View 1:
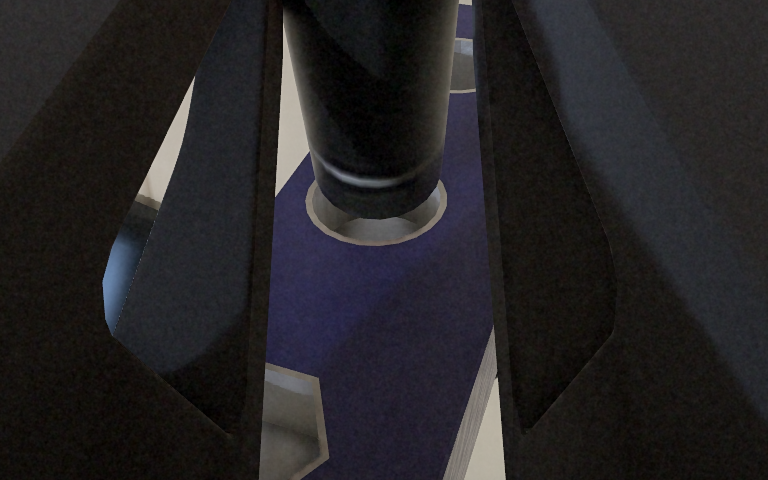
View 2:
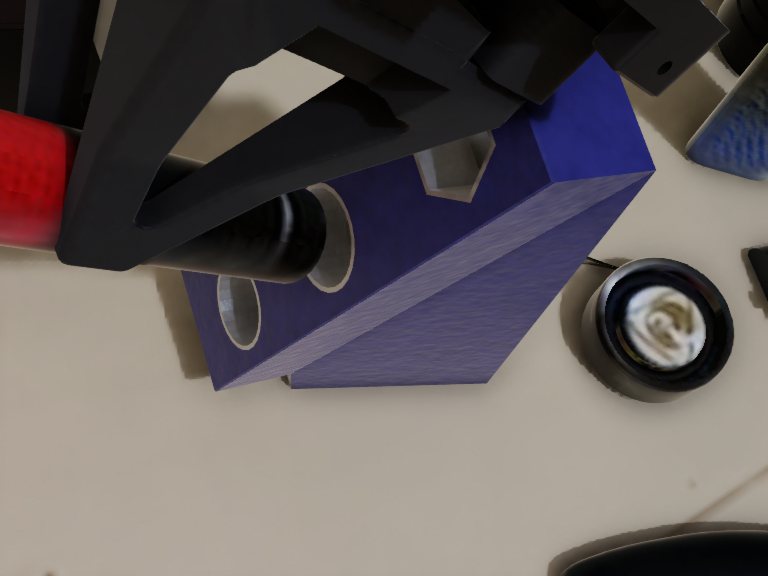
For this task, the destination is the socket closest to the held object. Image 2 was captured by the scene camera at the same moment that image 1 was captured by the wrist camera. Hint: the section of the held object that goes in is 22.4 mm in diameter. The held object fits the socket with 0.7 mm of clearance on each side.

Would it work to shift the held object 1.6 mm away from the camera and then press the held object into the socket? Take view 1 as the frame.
No. Swing the held object's rear end 22 degrees away from the camera, pivoting on its leading end. Then make that move, and guide it straight in.
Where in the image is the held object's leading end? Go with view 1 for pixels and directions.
[377, 167]
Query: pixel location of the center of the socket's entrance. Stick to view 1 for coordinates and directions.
[376, 197]
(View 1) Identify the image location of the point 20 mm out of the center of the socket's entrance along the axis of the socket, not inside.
[372, 104]
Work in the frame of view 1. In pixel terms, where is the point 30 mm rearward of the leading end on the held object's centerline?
[371, 54]
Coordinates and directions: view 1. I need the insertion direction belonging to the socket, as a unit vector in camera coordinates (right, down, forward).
[0.02, 0.74, 0.68]
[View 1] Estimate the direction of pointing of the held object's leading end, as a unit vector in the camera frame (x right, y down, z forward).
[0.02, 0.43, 0.90]
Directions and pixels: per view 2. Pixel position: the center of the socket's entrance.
[323, 238]
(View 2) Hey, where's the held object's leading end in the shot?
[294, 236]
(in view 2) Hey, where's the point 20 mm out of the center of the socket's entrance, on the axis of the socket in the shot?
[247, 248]
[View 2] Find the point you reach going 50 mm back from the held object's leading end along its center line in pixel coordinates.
[111, 200]
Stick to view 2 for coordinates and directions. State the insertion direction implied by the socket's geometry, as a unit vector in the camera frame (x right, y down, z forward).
[0.81, -0.15, 0.57]
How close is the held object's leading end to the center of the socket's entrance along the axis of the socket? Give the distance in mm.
8.1 mm
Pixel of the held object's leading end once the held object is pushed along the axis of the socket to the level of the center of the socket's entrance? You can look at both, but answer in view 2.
[324, 232]
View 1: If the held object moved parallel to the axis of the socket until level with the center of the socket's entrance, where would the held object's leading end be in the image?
[378, 202]
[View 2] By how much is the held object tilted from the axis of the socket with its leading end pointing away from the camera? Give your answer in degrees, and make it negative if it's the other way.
18
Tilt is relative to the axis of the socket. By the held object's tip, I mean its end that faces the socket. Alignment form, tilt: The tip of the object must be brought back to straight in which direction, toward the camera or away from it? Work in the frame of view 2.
The tip must be brought back 18° toward the camera.
